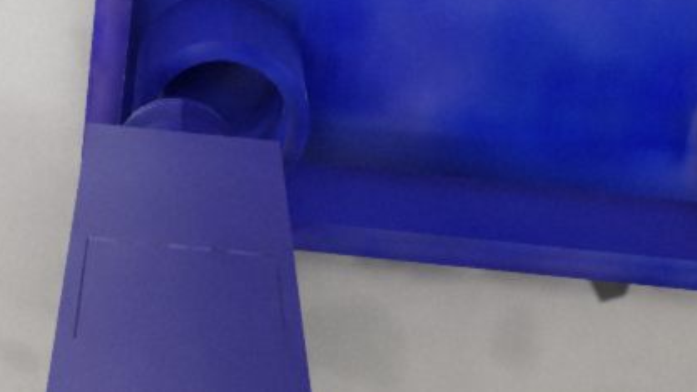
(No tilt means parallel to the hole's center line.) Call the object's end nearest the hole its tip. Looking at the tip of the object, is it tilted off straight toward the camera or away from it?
Away
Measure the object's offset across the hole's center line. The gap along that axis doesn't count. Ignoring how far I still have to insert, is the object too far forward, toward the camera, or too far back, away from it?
It's too far forward.
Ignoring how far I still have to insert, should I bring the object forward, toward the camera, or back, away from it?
I should bring it back.
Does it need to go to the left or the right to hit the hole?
right
